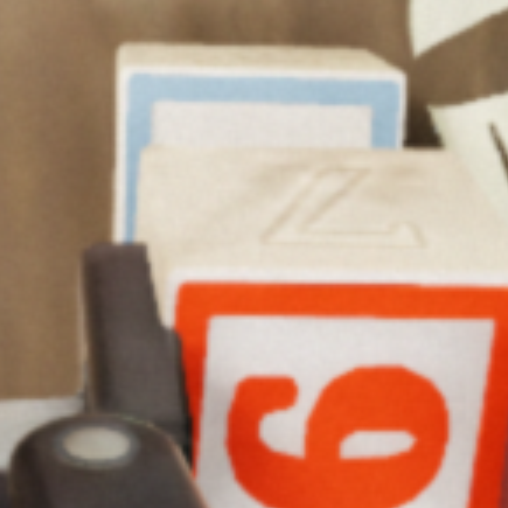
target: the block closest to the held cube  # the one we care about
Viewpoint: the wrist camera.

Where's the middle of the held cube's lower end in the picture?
x=286, y=290

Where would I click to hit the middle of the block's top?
x=259, y=212

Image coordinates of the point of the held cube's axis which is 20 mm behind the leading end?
x=320, y=386

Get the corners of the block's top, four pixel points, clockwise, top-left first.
x=126, y=73, x=403, y=78, x=389, y=349, x=119, y=343

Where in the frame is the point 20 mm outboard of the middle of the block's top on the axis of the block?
x=278, y=247

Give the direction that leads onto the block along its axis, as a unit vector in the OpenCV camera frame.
[0.03, -0.19, 0.98]

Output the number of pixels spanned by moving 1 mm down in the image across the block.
9.4

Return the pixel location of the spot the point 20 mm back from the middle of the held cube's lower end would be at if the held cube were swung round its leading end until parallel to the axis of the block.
x=310, y=338

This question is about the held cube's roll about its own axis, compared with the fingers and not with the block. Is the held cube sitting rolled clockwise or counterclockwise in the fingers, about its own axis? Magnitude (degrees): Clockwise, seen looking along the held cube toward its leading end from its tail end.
2 degrees clockwise

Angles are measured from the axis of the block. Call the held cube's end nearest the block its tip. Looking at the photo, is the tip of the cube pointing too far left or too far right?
It's pointing too far left.

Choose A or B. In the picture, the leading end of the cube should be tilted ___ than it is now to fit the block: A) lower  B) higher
A

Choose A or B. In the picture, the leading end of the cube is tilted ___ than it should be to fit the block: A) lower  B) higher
B

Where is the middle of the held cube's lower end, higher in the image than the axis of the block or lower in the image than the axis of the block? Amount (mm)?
4.9 mm lower

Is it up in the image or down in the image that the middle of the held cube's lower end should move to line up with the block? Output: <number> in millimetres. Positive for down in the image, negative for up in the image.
-4.9

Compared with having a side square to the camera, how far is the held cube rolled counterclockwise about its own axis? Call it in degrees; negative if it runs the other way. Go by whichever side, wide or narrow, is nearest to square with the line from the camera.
-22
